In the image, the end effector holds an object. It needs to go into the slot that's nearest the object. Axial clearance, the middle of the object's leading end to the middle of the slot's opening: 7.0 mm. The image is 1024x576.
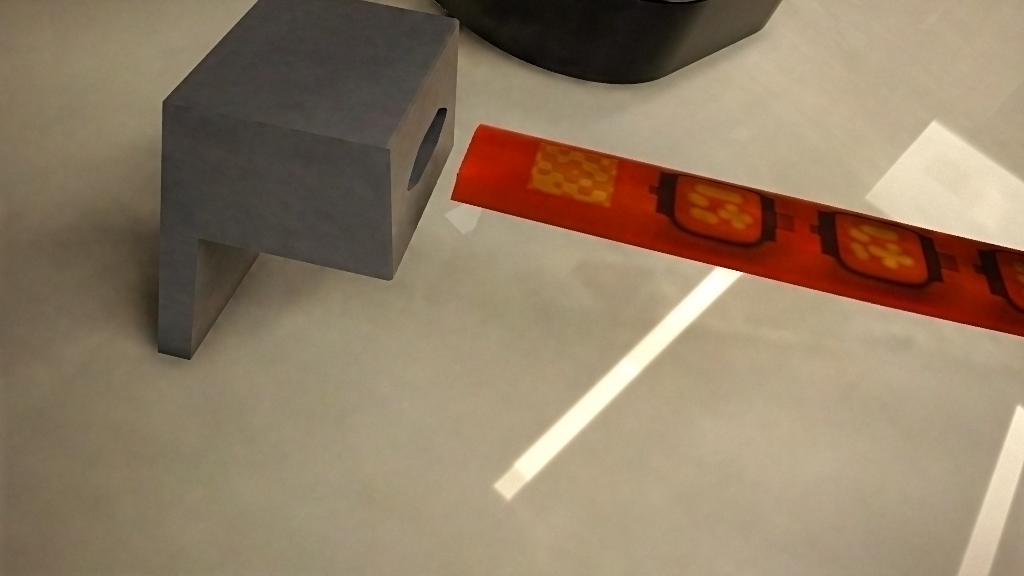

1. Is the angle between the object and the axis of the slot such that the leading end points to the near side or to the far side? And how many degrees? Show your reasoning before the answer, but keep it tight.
Leading end at (465, 157)
50 mm back along its center line: (751, 227)
If it were straight, that would be at (756, 218)
The difference has a component of 2.5 px to the far side
At about 1.14 px/mm, that's 2.5 / 1.14 = 2.2 mm
Its back end leans asin(2.2 / 50) = 3° that way, so its leading end points to the near side
Answer: Near side, 3°
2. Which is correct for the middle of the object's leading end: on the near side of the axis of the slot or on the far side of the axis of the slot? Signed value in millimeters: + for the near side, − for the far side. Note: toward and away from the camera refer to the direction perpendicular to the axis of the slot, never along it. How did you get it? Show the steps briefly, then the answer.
Leading end at (465, 157), slot at (428, 145)
Gap along the axis ≈ 7.0 mm
Pushed straight in, it lands at (425, 149)
Its miss has a component of 1.8 px to the near side
Scale that way ≈ 1.27 px/mm
Offset = 1.8 / 1.27 = 1.4 mm
Answer: 1.4
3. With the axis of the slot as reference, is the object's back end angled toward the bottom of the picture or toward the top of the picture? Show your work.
Leading end at (465, 157)
50 mm back along its center line: (751, 227)
If it were straight, that would be at (756, 218)
The difference has a component of 9.2 px toward the bottom of the picture
At about 6.03 px/mm, that's 9.2 / 6.03 = 1.5 mm
Its back end leans asin(1.5 / 50) = 2° that way, so its leading end points toward the top of the picture
Answer: Down
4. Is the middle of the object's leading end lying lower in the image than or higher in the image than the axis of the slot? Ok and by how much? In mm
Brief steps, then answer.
Leading end at (465, 157), slot at (428, 145)
Gap along the axis ≈ 7.0 mm
Pushed straight in, it lands at (425, 149)
Its miss has a component of 4.4 px toward the bottom of the picture
Scale that way ≈ 5.86 px/mm
Offset = 4.4 / 5.86 = 0.8 mm
Answer: Lower, 0.8 mm
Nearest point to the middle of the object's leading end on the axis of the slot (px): (467, 153)
